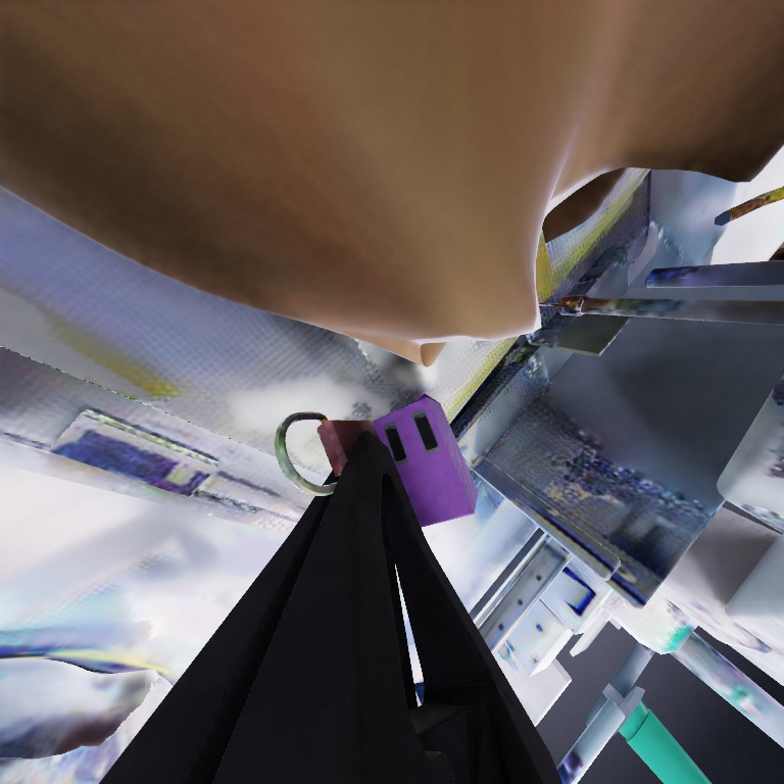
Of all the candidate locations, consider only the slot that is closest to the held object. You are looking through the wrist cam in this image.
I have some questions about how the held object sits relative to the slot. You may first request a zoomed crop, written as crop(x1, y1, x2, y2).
crop(250, 330, 480, 560)
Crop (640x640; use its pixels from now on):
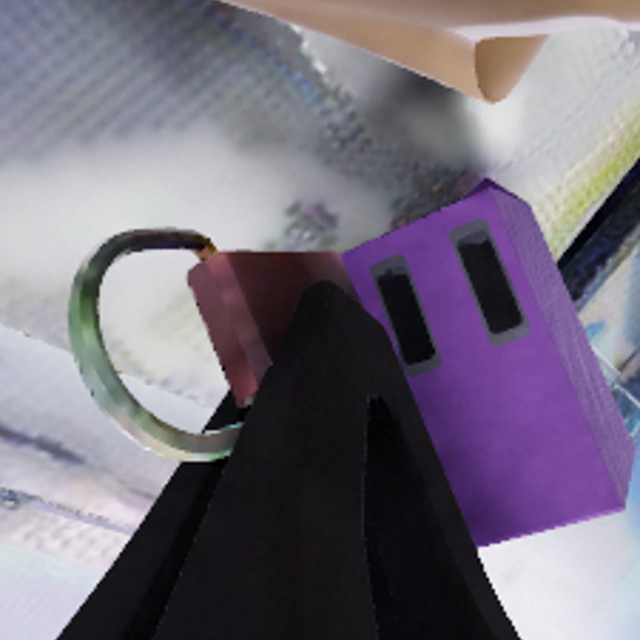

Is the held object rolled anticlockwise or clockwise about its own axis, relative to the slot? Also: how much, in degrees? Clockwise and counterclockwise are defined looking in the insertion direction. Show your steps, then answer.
Across its leading end, its midline runs from (325, 256) to (372, 355)
Matched to the slot, that would run from (331, 253) to (367, 358)
So it's rolled about 7° anticlockwise
Answer: Anticlockwise, 7°

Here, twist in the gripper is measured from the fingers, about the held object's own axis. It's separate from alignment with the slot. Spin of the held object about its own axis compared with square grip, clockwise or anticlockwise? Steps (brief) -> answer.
Across its leading end, its midline runs from (325, 256) to (372, 355)
Square in the fingers, that would run from (330, 253) to (367, 358)
So it's rolled about 7° anticlockwise
Answer: Anticlockwise

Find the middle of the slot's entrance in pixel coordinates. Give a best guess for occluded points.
(405, 314)

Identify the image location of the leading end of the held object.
(348, 304)

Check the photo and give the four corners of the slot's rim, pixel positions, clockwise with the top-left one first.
(375, 275), (403, 263), (437, 356), (407, 367)

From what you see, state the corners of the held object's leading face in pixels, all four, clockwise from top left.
(312, 264), (339, 247), (386, 347), (358, 363)

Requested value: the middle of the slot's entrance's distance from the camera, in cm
11.5 cm

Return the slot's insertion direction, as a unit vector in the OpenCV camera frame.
[0.39, 0.13, 0.91]

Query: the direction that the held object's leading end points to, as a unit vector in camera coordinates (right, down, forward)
[0.39, 0.10, 0.92]

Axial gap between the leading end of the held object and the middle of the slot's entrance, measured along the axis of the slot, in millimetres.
21.3 mm

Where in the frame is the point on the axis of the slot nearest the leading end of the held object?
(349, 325)

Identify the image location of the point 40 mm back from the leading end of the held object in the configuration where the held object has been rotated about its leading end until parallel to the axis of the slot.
(142, 332)

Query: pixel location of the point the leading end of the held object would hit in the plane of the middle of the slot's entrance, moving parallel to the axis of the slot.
(404, 297)
